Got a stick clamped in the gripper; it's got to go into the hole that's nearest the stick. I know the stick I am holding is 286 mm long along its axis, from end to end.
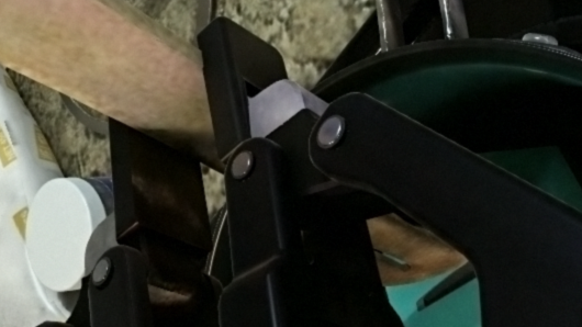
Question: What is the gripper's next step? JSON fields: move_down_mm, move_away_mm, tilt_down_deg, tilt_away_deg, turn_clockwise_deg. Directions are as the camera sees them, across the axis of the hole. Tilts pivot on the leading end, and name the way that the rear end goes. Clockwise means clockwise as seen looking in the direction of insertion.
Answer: {"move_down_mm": -0.2, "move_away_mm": -1.6, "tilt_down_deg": -1, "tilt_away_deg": 6, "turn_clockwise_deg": 0}
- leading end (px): (471, 255)
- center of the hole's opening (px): (484, 262)
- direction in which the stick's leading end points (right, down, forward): [0.64, 0.45, 0.62]
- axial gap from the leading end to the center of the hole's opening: 5.1 mm
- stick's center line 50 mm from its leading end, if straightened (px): (377, 202)
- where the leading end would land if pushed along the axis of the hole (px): (480, 260)
